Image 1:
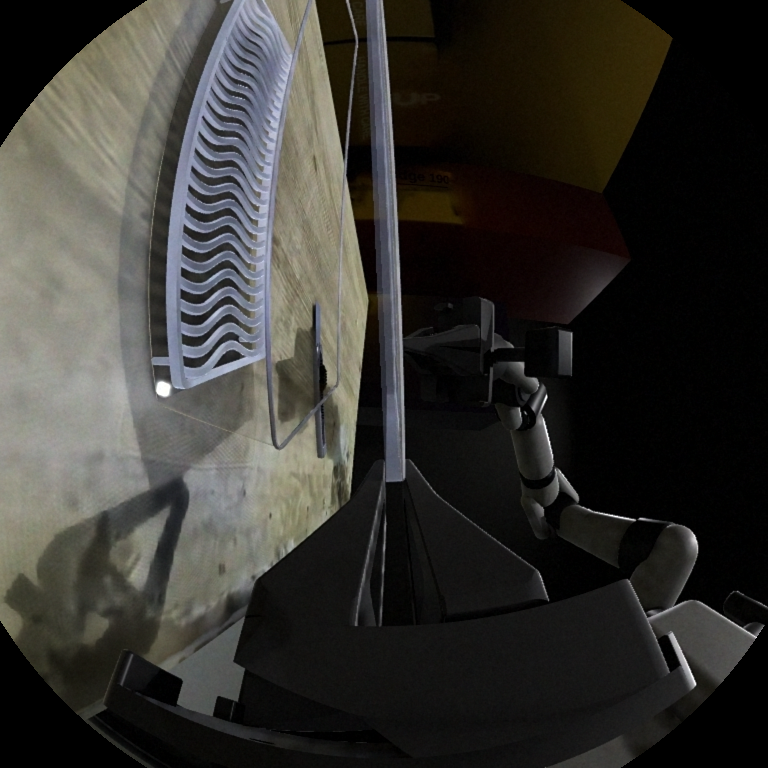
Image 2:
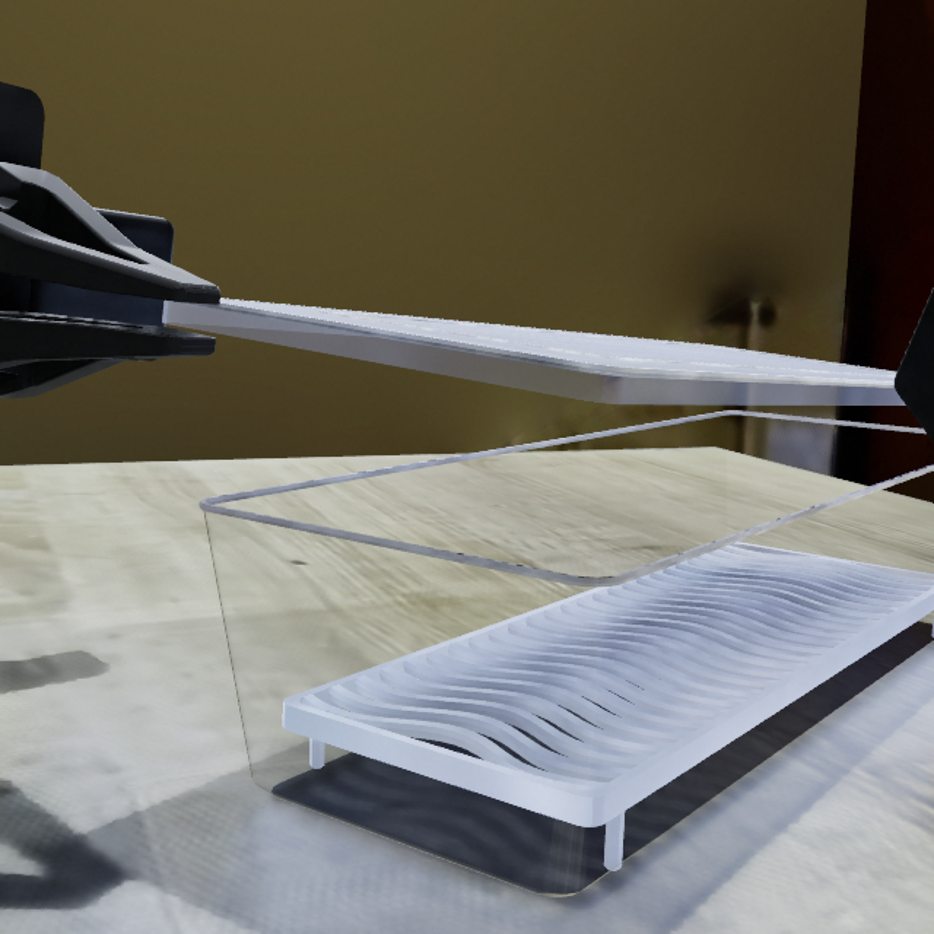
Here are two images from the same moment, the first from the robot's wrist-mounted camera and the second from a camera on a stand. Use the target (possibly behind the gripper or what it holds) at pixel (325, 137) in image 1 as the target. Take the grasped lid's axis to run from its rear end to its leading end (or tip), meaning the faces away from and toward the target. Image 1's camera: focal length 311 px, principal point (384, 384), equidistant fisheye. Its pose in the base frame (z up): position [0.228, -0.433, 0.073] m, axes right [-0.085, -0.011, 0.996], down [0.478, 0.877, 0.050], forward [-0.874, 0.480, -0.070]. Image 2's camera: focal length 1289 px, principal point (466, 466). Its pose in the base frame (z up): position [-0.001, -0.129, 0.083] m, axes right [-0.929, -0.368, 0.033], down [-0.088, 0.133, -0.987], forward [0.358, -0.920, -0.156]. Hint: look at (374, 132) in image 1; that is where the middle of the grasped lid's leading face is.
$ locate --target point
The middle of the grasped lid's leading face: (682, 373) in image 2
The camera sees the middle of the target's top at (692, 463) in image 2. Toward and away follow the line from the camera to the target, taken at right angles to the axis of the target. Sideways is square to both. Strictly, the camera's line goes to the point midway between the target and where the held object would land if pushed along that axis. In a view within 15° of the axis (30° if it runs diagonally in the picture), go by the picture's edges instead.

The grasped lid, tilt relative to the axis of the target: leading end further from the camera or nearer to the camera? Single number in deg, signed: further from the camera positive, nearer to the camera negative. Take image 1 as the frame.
-6

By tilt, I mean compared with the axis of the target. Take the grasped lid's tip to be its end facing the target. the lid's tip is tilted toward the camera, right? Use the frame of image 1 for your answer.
yes

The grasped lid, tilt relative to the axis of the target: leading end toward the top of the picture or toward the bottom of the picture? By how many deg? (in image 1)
down, 1°

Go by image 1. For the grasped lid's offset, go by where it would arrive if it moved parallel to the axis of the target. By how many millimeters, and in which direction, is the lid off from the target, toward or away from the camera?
4.2 mm toward the camera

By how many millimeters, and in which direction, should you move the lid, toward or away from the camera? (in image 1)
4.2 mm away from the camera

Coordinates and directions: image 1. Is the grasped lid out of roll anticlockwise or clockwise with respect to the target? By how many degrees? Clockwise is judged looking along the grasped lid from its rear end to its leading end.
anticlockwise, 1°
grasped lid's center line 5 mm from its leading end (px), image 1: (384, 131)
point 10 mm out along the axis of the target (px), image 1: (345, 135)
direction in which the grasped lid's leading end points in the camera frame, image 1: [-1.00, 0.04, 0.02]
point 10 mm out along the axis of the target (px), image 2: (694, 427)
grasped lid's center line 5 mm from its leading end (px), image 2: (685, 355)
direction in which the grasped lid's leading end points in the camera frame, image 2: [-0.13, 0.98, 0.14]
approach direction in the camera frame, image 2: [-0.03, 0.99, 0.16]
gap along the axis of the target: 24.6 mm
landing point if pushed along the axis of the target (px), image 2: (677, 461)
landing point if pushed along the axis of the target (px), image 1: (323, 135)

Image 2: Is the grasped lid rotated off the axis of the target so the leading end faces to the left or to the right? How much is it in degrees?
left, 5°

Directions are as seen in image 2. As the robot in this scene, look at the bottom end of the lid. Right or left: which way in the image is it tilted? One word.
left

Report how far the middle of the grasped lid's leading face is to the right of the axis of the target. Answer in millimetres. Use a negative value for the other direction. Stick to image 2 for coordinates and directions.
-4.3

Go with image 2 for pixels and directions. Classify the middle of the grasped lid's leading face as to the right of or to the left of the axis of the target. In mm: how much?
left, 4.3 mm

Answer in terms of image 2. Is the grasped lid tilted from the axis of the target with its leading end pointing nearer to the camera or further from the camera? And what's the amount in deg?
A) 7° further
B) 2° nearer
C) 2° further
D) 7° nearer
B
